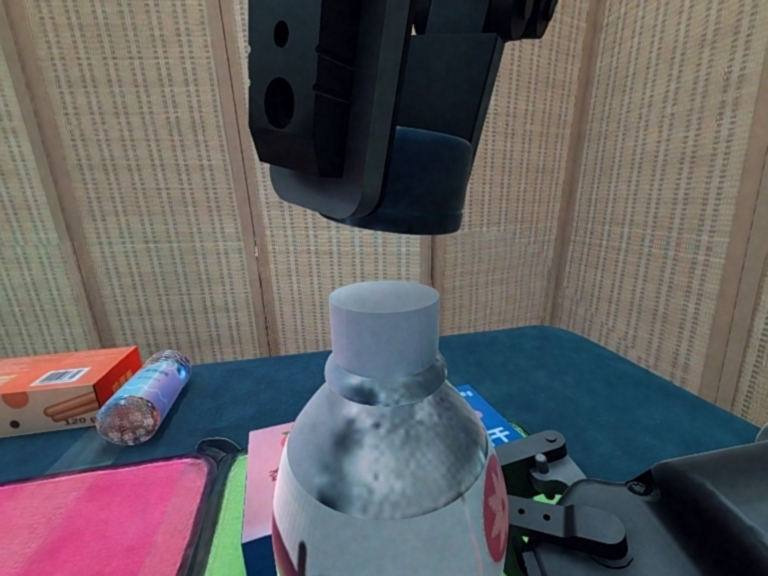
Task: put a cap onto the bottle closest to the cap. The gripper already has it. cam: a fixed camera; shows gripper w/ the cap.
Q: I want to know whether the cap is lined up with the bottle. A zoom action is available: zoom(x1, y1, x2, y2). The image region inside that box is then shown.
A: zoom(320, 110, 590, 380)
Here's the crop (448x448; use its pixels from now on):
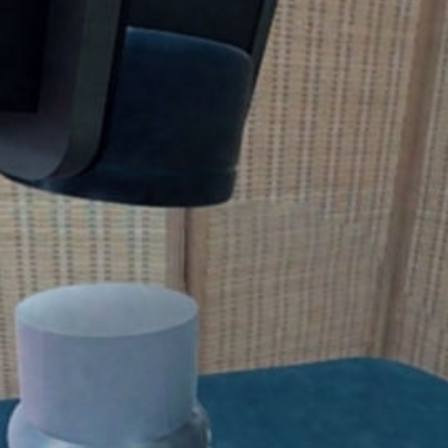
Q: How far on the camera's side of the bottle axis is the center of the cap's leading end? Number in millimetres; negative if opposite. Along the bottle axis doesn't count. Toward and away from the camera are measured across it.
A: +1.2
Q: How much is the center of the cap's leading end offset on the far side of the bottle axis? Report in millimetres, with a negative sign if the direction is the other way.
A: -1.2
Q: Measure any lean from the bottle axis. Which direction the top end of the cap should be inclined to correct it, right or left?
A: It should be inclined to the left.
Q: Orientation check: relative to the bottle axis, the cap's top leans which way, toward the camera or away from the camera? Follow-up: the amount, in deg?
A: toward, 5 degrees
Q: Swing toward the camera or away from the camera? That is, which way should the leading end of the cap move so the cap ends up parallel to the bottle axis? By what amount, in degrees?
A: toward, 5 degrees
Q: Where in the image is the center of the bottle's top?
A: [106, 304]
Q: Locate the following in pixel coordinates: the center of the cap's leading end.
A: [114, 182]
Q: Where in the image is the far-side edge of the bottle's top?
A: [106, 281]
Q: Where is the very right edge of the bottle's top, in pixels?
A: [198, 303]
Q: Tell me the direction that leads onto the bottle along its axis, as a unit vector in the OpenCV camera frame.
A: [0.01, 0.96, 0.27]
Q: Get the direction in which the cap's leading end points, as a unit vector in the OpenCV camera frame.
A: [-0.12, 0.93, 0.35]
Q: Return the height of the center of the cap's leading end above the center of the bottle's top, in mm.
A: 17.8 mm
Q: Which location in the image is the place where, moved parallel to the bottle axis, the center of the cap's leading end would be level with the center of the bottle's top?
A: [115, 306]
